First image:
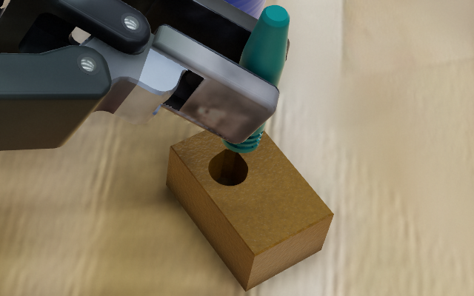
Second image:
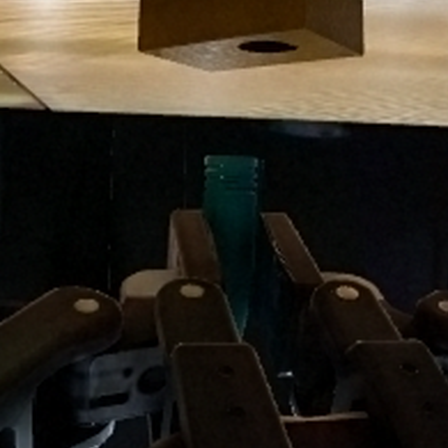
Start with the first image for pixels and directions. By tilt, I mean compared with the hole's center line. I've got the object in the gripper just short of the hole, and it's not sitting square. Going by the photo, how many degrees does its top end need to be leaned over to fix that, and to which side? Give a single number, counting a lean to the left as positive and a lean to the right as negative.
3°

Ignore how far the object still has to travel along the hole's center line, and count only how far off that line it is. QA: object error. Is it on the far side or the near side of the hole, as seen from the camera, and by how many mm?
Near side, 7.2 mm

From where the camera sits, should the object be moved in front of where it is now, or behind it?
behind

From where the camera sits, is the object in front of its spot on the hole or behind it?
in front

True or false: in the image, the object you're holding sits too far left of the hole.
False

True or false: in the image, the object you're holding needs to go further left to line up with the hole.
True
